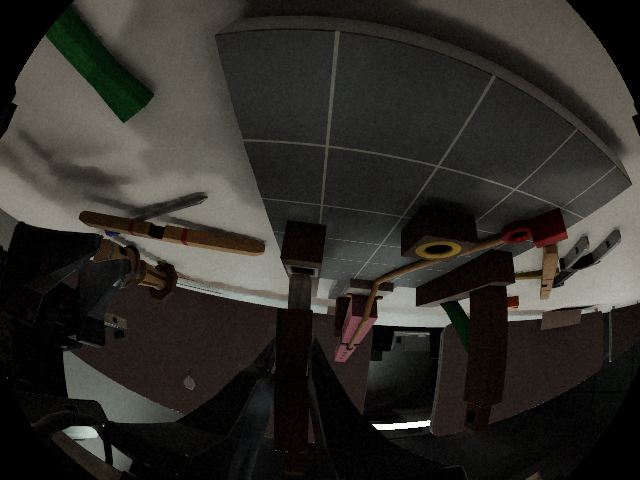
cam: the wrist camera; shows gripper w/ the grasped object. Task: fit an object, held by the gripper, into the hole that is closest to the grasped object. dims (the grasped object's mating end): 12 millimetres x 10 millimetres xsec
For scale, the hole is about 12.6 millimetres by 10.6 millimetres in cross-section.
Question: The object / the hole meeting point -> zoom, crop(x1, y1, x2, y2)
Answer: crop(230, 230, 380, 380)
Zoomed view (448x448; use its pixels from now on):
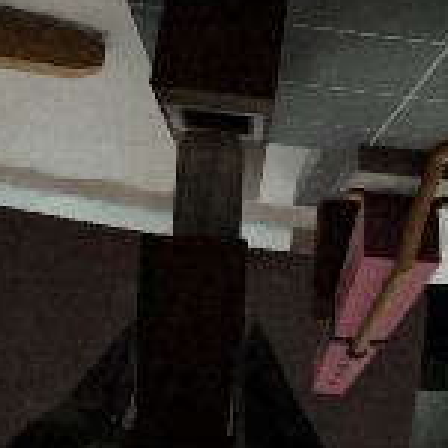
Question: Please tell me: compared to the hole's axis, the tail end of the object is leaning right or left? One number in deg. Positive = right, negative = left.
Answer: +5
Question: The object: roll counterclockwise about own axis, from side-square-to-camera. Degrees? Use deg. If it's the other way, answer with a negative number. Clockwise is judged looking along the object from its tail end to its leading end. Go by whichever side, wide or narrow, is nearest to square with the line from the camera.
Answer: +3
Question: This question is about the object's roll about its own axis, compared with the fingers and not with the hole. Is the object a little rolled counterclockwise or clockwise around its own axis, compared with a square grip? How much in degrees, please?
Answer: Clockwise, 2 degrees
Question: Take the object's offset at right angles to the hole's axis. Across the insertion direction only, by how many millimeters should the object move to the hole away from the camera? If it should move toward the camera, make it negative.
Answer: +4.7 mm
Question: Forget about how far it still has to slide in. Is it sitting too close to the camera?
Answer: Yes
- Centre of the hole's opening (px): (215, 123)
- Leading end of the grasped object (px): (213, 136)
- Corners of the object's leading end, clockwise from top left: (183, 129), (240, 131), (240, 143), (188, 140)
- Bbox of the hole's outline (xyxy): [178, 108, 250, 136]
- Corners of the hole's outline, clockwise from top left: (178, 108), (250, 117), (249, 136), (184, 128)
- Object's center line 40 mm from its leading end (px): (201, 390)
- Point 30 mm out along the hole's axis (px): (189, 305)
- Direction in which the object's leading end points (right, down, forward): [0.04, -0.95, 0.32]
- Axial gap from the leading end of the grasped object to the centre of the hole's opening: 3.3 mm
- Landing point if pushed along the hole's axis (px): (216, 116)
